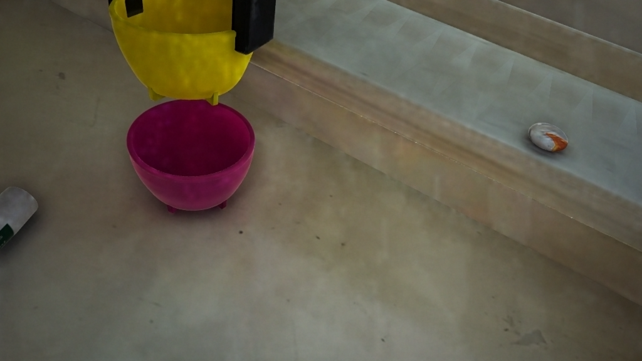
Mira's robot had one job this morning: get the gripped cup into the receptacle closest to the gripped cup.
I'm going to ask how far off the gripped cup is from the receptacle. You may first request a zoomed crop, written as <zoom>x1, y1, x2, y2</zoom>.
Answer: <zoom>80, 0, 390, 310</zoom>
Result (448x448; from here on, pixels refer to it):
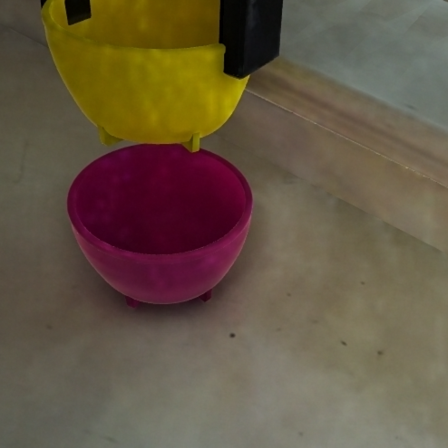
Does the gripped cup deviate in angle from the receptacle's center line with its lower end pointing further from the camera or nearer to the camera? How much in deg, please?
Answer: 7.4 deg nearer
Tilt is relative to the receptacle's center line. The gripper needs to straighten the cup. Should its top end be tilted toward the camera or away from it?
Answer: toward
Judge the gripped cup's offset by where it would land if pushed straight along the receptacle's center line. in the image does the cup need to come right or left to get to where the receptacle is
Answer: left
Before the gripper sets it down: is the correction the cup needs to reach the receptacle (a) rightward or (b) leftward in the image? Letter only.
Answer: b
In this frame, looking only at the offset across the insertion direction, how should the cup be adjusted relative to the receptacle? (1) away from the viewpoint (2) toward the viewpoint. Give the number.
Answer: 2
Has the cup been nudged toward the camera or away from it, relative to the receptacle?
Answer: Away from it
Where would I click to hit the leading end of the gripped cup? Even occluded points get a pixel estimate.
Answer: [160, 121]
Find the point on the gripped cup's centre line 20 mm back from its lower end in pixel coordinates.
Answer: [156, 59]
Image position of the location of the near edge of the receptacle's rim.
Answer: [165, 254]
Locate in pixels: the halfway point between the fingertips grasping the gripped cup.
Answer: [160, 52]
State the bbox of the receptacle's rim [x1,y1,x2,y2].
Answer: [74, 145, 245, 253]
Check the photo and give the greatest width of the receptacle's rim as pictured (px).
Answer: 171
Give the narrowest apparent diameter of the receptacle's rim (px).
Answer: 108
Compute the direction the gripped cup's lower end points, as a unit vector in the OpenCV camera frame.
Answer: [-0.12, 0.78, 0.61]
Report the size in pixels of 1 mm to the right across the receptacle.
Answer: 3.2
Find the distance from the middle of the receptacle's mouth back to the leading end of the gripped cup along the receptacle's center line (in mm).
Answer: 23.2
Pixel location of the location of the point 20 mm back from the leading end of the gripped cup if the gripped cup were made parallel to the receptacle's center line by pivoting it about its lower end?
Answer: [156, 63]
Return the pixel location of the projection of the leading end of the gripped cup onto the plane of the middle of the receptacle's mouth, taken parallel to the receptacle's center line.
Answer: [163, 178]
